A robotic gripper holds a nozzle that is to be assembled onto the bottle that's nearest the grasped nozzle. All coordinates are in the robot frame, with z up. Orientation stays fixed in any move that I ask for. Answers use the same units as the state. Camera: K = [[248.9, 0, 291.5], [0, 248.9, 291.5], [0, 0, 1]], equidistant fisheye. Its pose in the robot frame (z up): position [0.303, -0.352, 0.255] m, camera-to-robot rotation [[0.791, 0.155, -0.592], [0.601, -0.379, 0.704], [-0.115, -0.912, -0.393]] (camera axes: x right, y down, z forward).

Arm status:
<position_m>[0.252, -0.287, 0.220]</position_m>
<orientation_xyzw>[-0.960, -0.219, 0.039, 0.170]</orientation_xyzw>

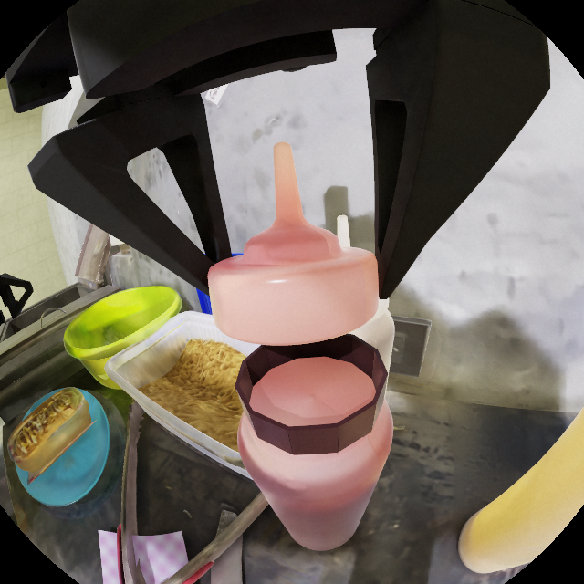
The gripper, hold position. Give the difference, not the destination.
[0.000, 0.000, 0.000]
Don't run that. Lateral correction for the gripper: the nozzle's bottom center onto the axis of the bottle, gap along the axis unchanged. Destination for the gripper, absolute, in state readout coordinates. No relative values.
[0.261, -0.295, 0.220]
